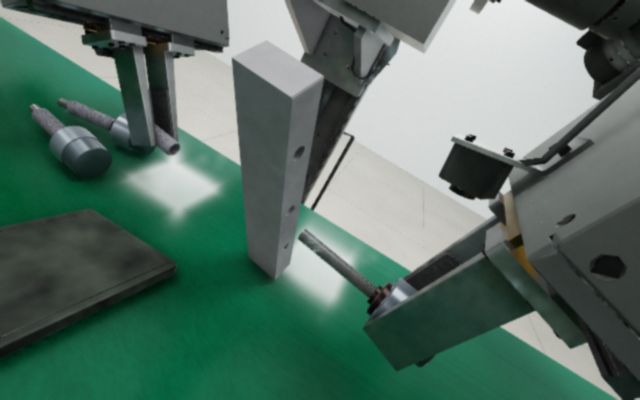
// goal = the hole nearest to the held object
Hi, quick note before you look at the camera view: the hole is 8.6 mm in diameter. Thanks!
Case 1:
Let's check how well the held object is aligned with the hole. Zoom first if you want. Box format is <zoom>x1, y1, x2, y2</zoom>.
<zoom>240, 180, 350, 290</zoom>
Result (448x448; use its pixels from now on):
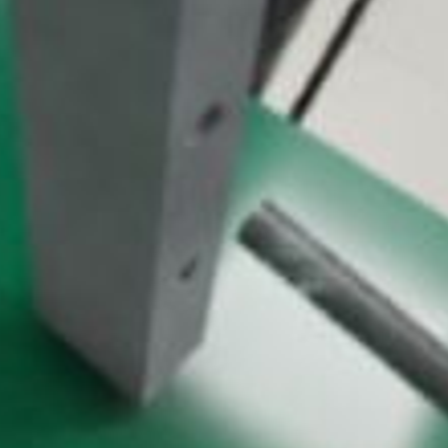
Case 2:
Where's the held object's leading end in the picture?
(253, 220)
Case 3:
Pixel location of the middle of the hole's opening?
(207, 123)
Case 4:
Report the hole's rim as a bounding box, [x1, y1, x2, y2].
[187, 100, 226, 146]
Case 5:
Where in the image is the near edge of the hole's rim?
(200, 117)
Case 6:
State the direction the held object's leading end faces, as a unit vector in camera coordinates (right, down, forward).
[-0.76, -0.59, 0.27]
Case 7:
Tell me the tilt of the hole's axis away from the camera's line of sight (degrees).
72 degrees
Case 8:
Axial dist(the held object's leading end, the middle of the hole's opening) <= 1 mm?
no
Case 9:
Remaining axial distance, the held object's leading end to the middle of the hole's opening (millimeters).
15.0 mm
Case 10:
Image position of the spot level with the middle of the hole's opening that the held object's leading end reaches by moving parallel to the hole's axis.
(176, 159)
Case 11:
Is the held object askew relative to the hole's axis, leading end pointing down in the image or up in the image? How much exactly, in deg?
up, 1 degree
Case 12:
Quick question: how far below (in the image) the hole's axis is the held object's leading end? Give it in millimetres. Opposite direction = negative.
6.9
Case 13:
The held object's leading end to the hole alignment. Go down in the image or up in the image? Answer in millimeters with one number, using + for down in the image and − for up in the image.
-6.9
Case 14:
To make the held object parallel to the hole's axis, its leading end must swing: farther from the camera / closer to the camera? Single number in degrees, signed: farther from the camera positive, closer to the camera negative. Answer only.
-1
